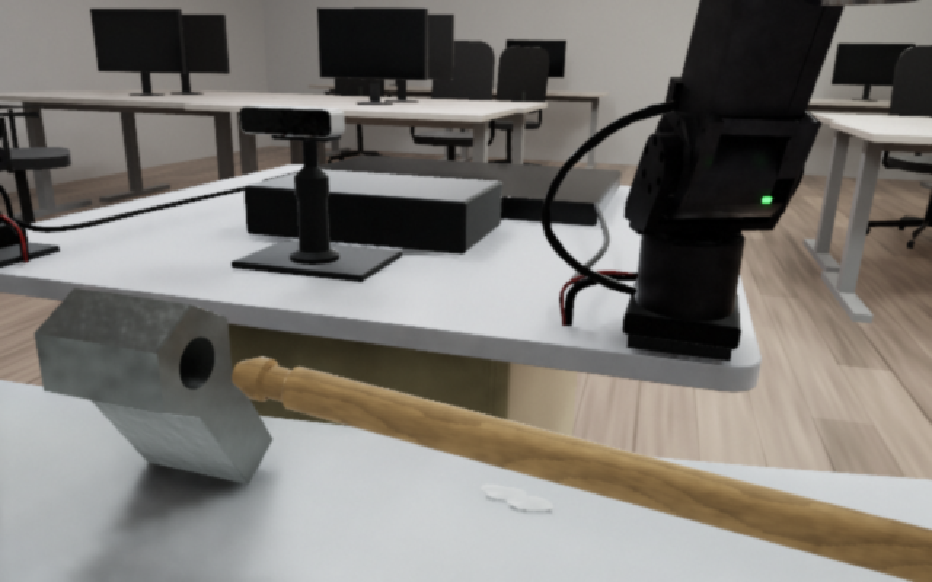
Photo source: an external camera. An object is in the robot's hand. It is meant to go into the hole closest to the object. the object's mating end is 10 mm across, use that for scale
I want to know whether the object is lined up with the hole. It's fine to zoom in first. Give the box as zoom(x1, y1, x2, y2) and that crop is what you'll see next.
zoom(140, 230, 400, 490)
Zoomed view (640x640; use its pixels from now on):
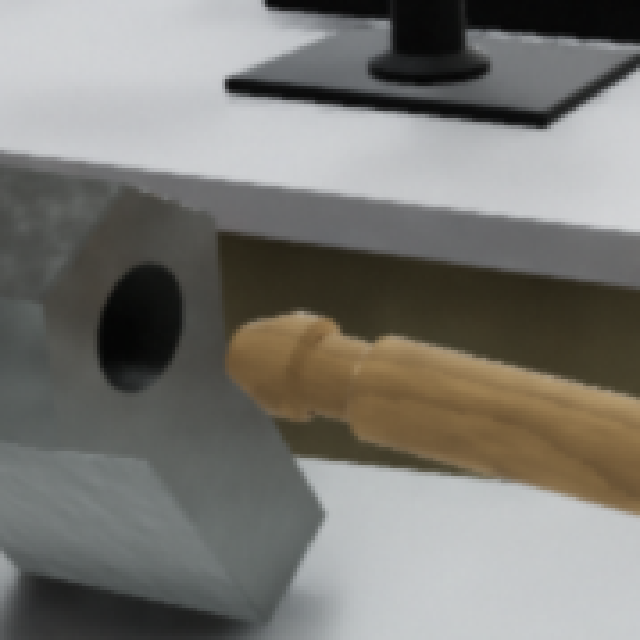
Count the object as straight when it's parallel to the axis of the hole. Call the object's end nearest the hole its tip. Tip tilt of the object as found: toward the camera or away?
As found, the tip is tilted 3° toward the camera.
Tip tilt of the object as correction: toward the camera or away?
As correction, the tip should be tilted 3° away from the camera.
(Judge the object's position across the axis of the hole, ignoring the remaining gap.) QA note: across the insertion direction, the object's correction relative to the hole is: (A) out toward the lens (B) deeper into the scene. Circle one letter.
A
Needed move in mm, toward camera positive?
0.9 mm
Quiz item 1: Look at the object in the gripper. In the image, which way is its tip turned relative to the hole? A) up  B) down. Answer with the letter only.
A
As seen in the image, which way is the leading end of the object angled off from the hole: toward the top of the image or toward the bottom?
top
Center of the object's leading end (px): (243, 351)
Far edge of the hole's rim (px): (180, 334)
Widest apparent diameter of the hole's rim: 133 px
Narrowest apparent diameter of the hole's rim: 82 px
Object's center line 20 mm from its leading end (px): (429, 401)
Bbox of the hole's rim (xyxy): [97, 262, 183, 392]
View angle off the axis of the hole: 54°
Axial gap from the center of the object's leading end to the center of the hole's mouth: 11.0 mm
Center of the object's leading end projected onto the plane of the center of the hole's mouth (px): (146, 335)
